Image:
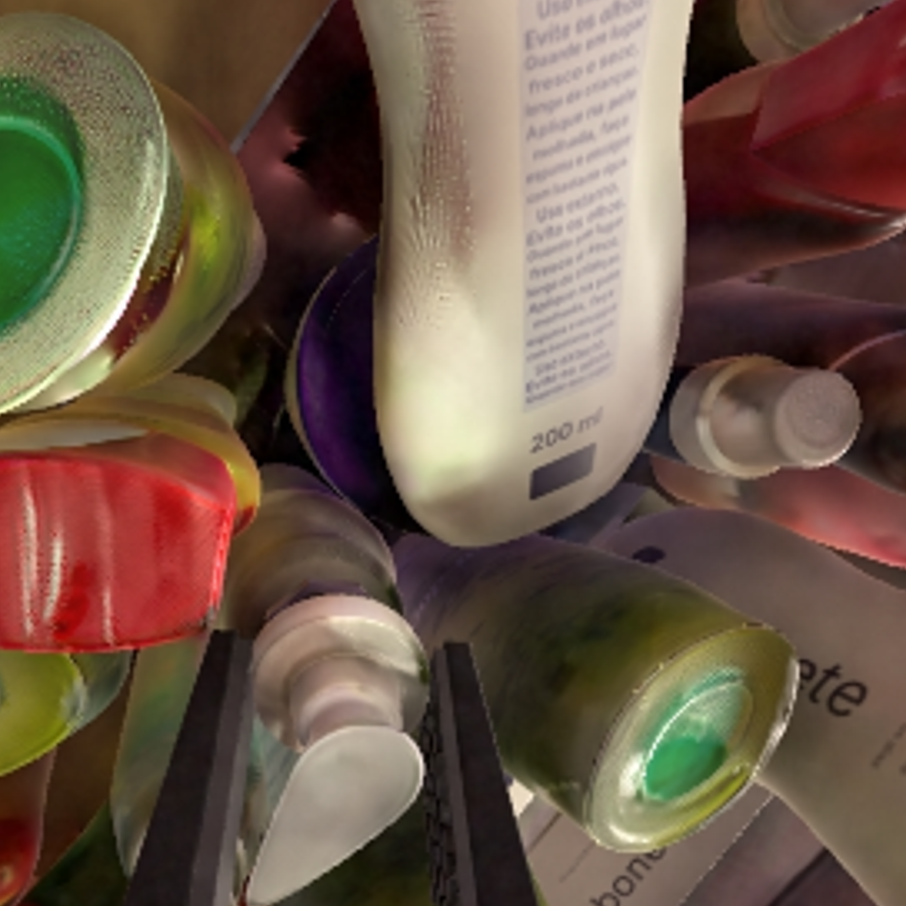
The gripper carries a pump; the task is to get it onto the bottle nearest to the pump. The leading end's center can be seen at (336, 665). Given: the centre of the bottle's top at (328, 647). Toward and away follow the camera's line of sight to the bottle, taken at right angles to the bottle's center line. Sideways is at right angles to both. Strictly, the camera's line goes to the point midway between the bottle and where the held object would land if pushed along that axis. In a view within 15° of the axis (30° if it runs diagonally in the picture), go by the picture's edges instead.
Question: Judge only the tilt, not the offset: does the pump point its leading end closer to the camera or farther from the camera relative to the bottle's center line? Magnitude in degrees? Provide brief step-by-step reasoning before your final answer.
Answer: Leading end at (336, 665)
20 mm back along its center line: (343, 745)
If it were straight, that would be at (353, 709)
The difference has a component of 33.1 px farther from the camera
At about 6.04 px/mm, that's 33.1 / 6.04 = 5.5 mm
Its tail end leans asin(5.5 / 20) = 16° that way, so its leading end points closer to the camera
=> 16 deg closer
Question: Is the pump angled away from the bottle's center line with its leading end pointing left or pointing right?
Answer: Right
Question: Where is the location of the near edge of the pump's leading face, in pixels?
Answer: (304, 597)
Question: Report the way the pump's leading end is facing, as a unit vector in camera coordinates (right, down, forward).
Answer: [-0.07, -0.45, 0.89]
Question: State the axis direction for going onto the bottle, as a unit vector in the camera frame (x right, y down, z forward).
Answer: [-0.15, -0.14, 0.98]
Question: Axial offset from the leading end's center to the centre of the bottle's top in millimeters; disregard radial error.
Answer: 12.3 mm
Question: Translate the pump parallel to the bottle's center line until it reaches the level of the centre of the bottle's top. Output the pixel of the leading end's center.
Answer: (327, 644)
